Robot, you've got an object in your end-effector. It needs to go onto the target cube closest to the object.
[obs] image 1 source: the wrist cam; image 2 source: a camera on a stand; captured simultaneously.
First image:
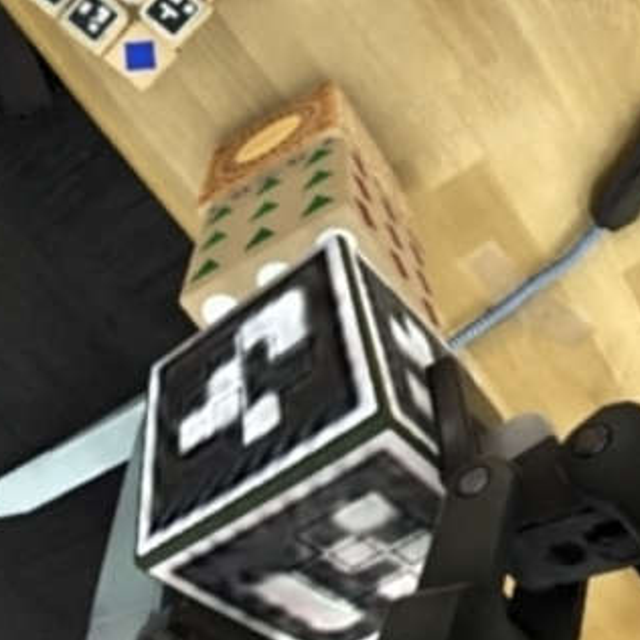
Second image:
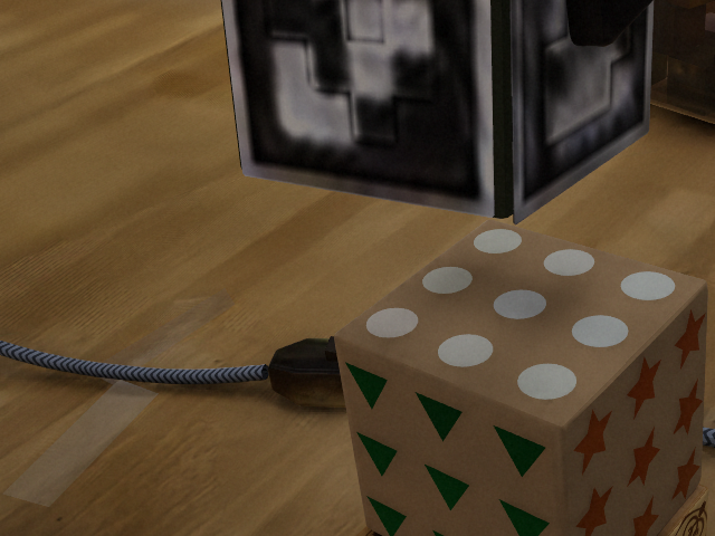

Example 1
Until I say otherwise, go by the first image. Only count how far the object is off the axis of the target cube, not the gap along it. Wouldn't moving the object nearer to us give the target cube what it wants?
No

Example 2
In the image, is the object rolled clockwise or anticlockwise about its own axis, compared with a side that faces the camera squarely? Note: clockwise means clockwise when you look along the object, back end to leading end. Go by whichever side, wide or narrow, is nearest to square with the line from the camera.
anticlockwise

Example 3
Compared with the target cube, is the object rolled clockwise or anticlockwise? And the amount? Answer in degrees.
6° anticlockwise

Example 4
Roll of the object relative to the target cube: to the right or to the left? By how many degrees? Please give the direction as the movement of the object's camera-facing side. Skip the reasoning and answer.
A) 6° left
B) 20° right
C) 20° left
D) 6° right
A

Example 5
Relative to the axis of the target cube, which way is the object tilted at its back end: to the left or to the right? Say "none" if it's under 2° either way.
right

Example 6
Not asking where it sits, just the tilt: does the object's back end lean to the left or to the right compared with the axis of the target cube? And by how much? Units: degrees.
5° right

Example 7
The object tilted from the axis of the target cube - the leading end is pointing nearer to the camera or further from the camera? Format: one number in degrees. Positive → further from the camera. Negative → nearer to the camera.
-5

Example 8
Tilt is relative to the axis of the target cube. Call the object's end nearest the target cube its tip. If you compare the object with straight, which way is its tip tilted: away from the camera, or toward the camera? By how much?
Toward the camera, 5 degrees
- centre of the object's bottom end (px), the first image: (314, 371)
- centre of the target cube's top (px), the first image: (316, 330)
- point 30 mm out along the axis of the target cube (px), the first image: (317, 397)
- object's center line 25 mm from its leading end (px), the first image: (326, 450)
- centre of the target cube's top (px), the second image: (520, 302)
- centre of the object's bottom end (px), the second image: (449, 156)
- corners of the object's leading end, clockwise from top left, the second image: (238, 180), (406, 102), (649, 132), (506, 231)
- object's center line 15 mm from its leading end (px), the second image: (446, 76)
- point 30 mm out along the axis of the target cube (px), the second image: (511, 169)
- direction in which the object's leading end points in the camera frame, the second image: [0.07, 0.91, 0.41]
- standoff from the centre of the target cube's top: 36 mm
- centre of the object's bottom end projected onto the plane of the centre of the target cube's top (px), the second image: (464, 319)
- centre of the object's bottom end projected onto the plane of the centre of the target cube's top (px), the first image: (313, 292)

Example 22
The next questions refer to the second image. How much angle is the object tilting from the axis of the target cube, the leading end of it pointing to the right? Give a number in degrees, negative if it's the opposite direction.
-3

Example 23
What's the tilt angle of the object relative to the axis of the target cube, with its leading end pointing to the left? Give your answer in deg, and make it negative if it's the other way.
+3
